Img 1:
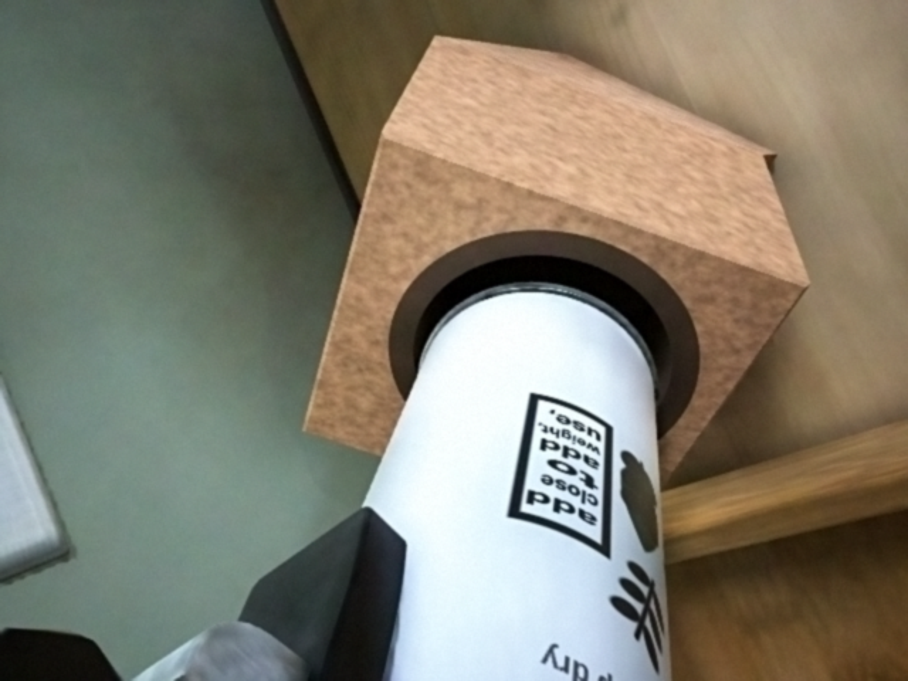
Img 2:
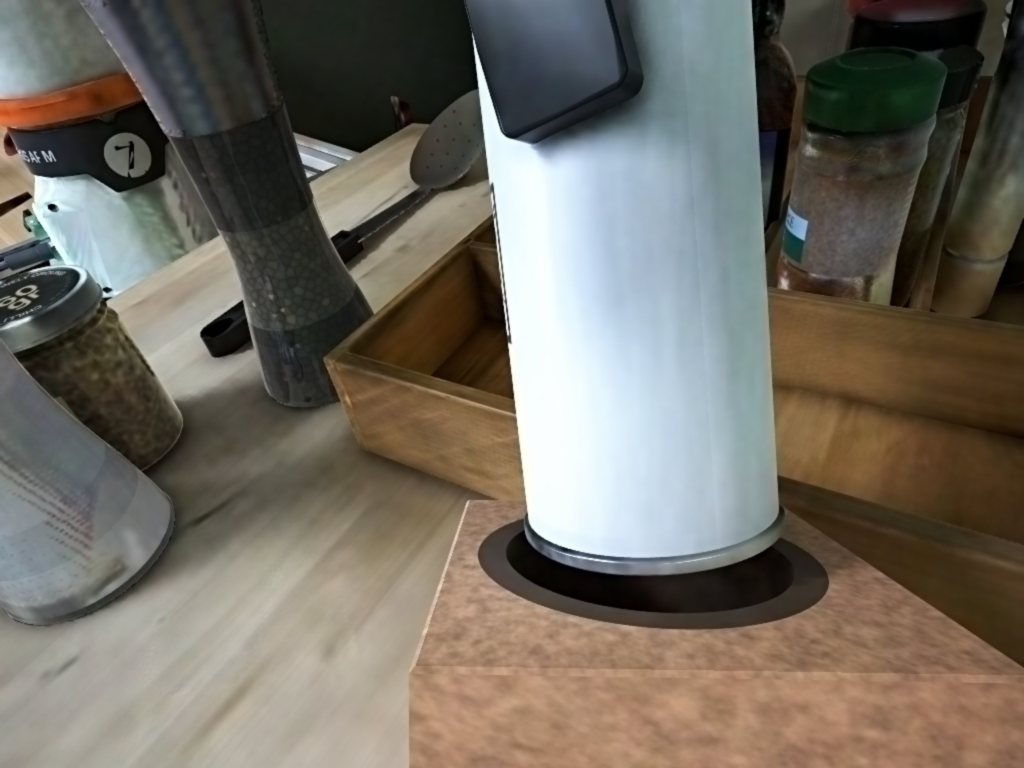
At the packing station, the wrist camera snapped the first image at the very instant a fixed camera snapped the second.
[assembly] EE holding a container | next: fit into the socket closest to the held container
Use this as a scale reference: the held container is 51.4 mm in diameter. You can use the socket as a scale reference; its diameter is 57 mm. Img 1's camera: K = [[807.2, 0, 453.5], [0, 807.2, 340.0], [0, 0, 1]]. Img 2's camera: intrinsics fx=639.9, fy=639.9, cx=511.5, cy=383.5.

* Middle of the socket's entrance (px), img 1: (539, 366)
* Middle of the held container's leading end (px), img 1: (535, 389)
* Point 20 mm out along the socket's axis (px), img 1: (533, 427)
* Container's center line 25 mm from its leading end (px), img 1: (523, 460)
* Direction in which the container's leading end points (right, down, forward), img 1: [0.18, -0.48, 0.86]
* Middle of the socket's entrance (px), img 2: (644, 552)
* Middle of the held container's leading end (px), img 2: (649, 519)
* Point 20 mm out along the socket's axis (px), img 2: (646, 457)
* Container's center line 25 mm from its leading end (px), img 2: (639, 400)
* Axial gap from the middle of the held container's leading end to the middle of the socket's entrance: 7.1 mm
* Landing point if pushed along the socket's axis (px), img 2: (648, 552)
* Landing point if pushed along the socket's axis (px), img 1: (538, 369)
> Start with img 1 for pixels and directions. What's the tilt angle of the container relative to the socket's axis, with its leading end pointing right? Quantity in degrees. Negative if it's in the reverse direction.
+2
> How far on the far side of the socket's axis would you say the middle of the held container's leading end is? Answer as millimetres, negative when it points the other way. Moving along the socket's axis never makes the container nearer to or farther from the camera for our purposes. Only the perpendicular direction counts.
+0.9
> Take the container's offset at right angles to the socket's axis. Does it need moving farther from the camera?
No.
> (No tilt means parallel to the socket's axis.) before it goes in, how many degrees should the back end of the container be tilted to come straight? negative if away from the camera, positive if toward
-8°
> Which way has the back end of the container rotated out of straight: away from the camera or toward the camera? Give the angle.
Toward the camera, 8°
